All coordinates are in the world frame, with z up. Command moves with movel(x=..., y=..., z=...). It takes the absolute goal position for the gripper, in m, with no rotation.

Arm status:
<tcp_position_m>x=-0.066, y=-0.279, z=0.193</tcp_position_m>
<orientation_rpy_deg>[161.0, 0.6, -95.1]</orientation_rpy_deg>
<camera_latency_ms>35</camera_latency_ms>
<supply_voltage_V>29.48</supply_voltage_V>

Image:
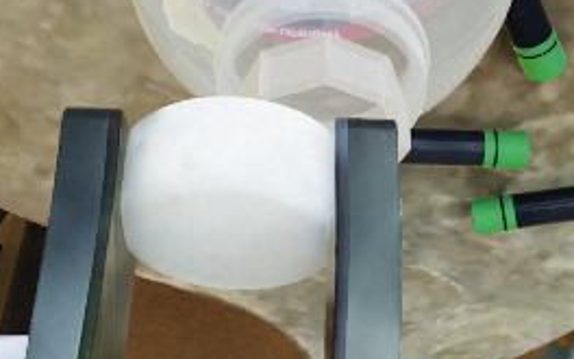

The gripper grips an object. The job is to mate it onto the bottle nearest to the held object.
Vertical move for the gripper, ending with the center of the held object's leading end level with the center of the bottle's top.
movel(x=-0.066, y=-0.279, z=0.190)

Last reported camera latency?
35 ms
